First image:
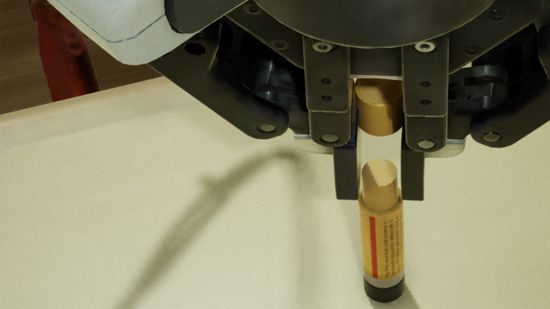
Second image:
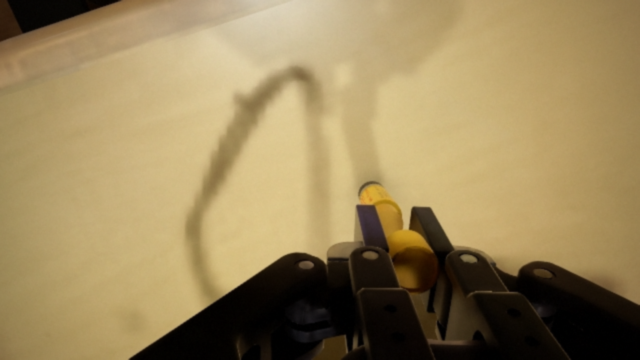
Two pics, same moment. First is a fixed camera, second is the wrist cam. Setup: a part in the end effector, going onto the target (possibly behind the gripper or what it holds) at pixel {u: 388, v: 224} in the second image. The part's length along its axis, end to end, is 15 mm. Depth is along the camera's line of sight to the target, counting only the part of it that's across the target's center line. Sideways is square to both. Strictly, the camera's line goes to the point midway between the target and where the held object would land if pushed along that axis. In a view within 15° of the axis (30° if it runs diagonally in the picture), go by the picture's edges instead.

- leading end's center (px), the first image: [380, 117]
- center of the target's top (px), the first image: [379, 172]
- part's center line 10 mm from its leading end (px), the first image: [380, 96]
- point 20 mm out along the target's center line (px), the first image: [377, 131]
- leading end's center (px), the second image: [404, 251]
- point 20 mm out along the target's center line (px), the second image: [396, 239]
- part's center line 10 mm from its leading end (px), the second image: [410, 263]
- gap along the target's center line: 28.7 mm
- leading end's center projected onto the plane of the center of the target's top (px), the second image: [391, 229]
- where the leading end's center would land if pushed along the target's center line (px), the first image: [383, 176]

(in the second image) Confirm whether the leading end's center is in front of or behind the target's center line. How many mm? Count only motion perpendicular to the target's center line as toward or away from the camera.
2.1 mm behind

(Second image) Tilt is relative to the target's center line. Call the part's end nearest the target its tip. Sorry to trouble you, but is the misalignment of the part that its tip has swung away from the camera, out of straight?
No

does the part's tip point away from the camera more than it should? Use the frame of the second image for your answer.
no

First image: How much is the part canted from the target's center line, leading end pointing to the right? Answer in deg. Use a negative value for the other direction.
-1
